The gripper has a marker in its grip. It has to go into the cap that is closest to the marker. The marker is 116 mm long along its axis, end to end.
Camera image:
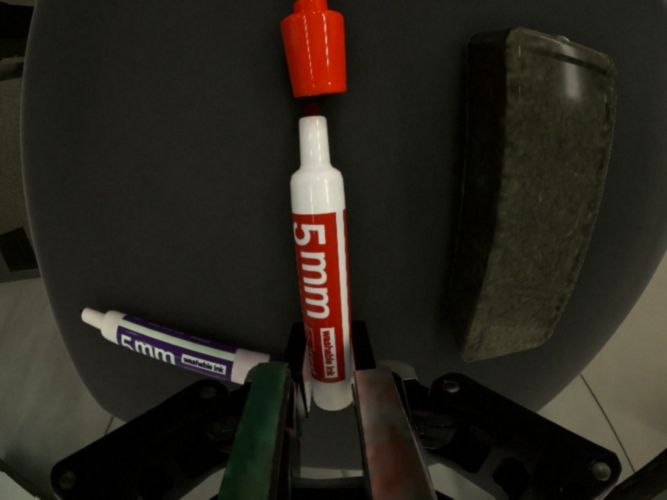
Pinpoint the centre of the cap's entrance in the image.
[320, 94]

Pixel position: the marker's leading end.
[311, 102]

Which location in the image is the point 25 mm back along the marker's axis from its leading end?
[316, 179]

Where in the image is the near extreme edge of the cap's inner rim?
[320, 93]

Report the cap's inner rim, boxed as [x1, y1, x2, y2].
[297, 92, 343, 97]

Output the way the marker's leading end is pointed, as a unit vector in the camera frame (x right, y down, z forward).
[-0.06, -0.96, -0.29]

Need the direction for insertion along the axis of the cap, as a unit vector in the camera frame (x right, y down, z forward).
[-0.10, -0.87, -0.49]

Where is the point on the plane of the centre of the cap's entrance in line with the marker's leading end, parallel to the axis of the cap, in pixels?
[310, 95]

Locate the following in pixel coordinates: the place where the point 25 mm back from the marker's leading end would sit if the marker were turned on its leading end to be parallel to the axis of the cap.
[320, 176]

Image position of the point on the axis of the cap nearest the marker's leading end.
[321, 102]

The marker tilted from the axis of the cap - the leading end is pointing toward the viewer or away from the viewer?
Away

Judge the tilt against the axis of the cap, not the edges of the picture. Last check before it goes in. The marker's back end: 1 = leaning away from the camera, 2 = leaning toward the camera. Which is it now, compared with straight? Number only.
2
